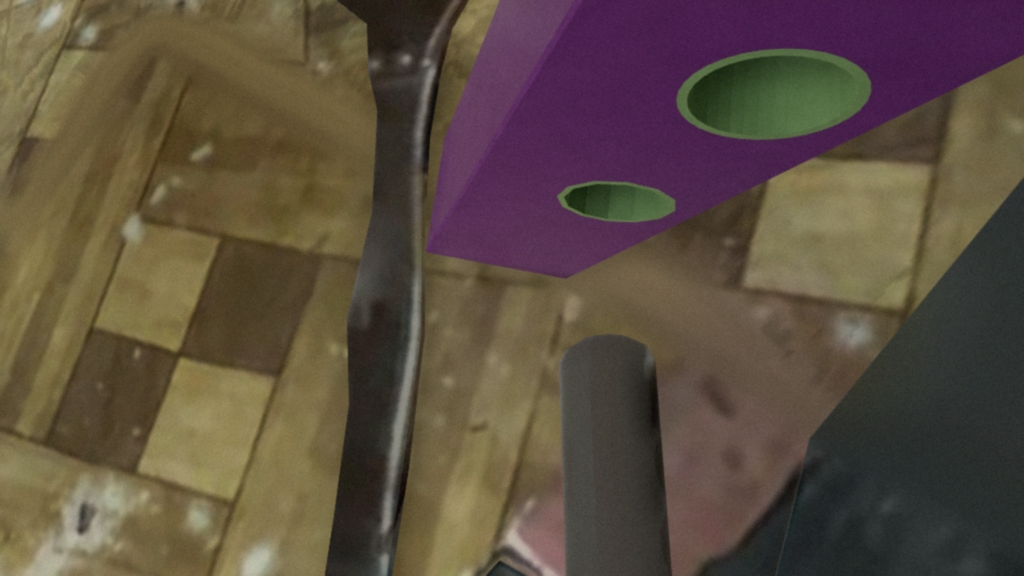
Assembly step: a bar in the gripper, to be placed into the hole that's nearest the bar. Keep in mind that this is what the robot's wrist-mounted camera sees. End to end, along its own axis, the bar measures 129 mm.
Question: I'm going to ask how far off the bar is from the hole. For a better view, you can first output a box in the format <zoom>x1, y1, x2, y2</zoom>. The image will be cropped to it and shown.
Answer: <zoom>300, 6, 870, 576</zoom>
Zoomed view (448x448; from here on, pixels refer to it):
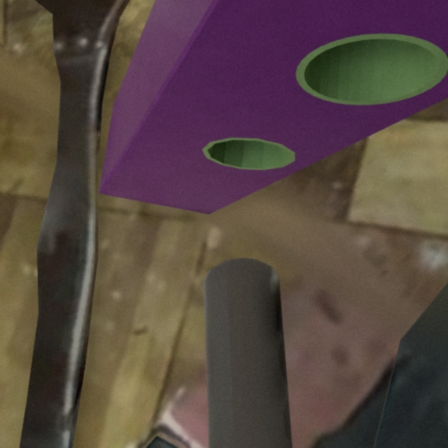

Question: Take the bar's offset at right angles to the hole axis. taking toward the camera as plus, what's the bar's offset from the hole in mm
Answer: -11 mm

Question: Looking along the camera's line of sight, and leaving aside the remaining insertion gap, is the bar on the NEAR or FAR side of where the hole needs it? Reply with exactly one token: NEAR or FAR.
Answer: FAR

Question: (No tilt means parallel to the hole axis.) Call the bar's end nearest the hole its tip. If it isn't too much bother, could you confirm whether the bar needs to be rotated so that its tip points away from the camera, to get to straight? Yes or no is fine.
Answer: No

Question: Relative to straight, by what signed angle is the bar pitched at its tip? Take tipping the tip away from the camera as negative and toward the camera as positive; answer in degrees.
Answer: -5°

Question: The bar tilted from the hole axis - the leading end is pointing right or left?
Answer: left

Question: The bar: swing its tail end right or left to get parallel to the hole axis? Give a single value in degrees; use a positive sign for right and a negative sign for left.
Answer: -8

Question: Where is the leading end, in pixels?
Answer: x=240, y=259

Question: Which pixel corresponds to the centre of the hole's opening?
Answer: x=248, y=155

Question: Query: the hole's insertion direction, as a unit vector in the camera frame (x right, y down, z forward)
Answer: [0.13, -0.97, 0.19]

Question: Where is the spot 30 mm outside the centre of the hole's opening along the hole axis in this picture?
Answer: x=235, y=273

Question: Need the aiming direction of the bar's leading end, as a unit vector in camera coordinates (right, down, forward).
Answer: [0.00, -0.96, 0.29]

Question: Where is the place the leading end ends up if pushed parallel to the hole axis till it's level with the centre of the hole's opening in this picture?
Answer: x=250, y=169
